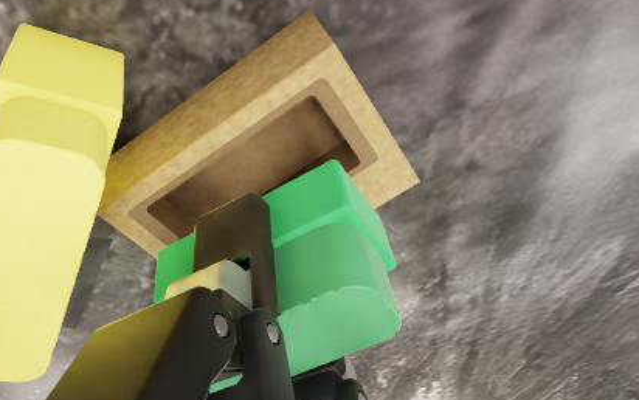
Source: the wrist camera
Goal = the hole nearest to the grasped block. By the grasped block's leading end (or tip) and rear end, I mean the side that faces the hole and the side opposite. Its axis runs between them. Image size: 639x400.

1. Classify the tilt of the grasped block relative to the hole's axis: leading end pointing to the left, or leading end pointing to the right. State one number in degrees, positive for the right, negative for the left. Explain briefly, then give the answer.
Leading end at [268, 236]
30 mm back along its center line: [278, 320]
If it were straight, that would be at [290, 314]
The difference has a component of 13.4 px to the left
At about 3.76 px/mm, that's 13.4 / 3.76 = 3.6 mm
Its rear end leans asin(3.6 / 30) = 7° that way, so its leading end points to the right
So: 7
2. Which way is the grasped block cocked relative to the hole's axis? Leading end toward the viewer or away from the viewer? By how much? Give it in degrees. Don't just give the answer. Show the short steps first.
Leading end at [268, 236]
30 mm back along its center line: [278, 320]
If it were straight, that would be at [290, 314]
The difference has a component of 3.8 px away from the viewer
At about 2.28 px/mm, that's 3.8 / 2.28 = 1.7 mm
Its rear end leans asin(1.7 / 30) = 3° that way, so its leading end points toward the viewer
So: 3 degrees toward
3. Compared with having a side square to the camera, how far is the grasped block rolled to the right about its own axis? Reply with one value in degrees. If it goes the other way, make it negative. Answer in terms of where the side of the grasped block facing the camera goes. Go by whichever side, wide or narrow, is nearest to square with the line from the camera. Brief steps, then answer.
Across its leading end, its midline runs from [187, 276] to [360, 190]
Square to the camera, that would run from [166, 249] to [370, 223]
So it's rolled about 28° to the left
So: -28
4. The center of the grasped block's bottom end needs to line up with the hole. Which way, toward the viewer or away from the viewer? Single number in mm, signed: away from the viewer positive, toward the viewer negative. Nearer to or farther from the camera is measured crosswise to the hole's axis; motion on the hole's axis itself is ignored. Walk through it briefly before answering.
Leading end at [268, 236], hole at [254, 185]
Gap along the axis ≈ 20.1 mm
Pushed straight in, it lands at [256, 196]
Its miss has a component of 10.2 px away from the viewer
Scale that way ≈ 2.28 px/mm
Offset = 10.2 / 2.28 = 4.5 mm
So: -4.5
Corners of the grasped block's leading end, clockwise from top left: [155, 252], [335, 157], [382, 220], [215, 298]
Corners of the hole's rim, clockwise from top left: [144, 209], [312, 93], [362, 163], [207, 261]
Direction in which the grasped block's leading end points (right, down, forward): [-0.08, -0.68, 0.73]
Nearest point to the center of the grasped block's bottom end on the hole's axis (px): [266, 226]
